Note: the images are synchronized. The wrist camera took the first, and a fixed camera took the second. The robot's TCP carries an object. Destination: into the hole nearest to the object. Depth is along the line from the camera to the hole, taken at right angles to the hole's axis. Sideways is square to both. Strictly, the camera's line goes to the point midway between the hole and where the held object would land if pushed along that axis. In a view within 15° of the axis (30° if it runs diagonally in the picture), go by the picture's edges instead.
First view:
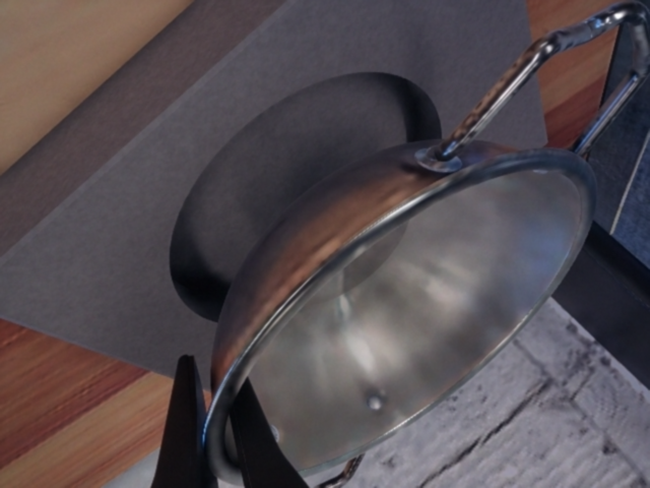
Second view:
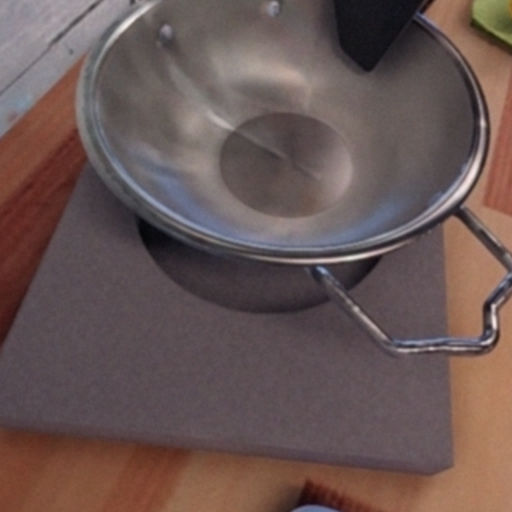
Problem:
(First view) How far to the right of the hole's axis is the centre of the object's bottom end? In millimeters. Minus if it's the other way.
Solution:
-0.4

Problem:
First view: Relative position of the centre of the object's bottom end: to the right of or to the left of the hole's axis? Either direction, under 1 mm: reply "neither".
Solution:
neither

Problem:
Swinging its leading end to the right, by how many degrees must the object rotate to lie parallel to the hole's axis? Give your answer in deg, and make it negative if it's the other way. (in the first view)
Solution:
-0.8

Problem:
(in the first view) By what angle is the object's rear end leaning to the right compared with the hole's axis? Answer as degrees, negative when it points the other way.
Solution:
-0.8

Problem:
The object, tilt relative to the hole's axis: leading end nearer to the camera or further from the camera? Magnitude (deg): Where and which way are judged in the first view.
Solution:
0.4 degrees nearer

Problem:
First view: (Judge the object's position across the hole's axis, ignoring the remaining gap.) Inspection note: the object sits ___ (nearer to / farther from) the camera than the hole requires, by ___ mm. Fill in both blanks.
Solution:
Nearer to, 3.9 mm

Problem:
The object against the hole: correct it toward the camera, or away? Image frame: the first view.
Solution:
away

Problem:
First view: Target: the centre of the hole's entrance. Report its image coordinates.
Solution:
(317, 214)

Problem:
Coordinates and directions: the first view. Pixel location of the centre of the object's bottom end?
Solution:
(343, 246)

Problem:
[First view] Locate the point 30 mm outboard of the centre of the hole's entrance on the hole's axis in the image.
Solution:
(387, 296)

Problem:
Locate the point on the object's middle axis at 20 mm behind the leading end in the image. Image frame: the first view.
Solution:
(393, 307)

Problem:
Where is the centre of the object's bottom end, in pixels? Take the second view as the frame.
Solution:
(286, 162)

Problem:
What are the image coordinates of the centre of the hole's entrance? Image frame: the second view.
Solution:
(270, 190)

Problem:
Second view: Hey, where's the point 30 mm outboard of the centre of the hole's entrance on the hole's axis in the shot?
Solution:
(276, 125)

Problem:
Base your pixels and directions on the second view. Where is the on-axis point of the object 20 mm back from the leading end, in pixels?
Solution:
(292, 113)

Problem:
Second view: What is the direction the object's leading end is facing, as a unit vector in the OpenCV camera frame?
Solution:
[-0.15, 0.58, 0.80]

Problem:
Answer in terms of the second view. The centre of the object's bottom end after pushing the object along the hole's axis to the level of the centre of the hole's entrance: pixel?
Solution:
(283, 191)

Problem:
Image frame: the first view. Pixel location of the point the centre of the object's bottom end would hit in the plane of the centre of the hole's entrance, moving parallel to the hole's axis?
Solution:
(310, 208)
